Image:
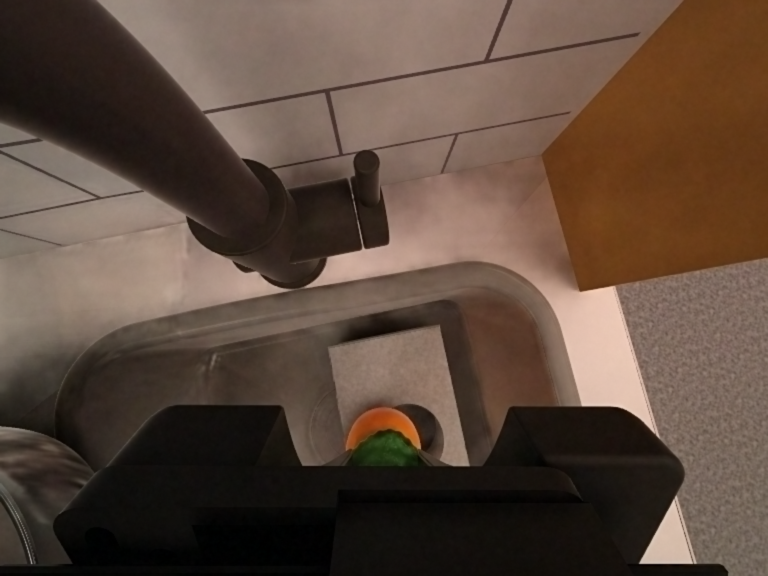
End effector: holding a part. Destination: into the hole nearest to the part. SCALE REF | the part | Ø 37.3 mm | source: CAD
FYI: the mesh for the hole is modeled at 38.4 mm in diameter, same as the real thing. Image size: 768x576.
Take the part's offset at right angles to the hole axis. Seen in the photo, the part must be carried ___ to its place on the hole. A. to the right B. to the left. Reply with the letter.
A
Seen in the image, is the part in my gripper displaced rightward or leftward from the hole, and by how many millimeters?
Leftward, 13.3 mm
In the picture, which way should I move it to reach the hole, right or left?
right
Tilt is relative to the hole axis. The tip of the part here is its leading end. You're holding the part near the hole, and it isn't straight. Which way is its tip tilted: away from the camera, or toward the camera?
away
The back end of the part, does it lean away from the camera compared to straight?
No
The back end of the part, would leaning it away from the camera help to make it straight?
Yes
